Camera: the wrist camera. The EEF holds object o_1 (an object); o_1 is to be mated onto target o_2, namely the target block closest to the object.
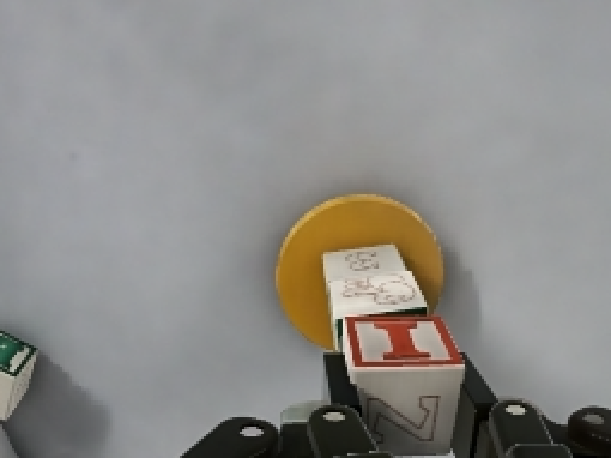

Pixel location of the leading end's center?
[389, 358]
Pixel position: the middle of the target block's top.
[385, 352]
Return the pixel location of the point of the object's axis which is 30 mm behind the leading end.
[405, 415]
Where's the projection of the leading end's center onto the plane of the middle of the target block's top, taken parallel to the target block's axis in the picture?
[385, 346]
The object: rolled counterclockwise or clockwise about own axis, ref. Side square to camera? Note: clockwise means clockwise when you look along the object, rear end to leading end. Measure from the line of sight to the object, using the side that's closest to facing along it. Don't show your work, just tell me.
Clockwise
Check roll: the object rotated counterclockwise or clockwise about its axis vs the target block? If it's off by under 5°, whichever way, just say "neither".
Clockwise
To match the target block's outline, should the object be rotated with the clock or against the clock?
against
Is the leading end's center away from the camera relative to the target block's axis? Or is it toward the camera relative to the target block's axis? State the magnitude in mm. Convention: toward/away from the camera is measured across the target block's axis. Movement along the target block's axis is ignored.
Toward, 2.4 mm
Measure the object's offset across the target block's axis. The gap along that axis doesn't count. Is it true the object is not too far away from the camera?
Yes
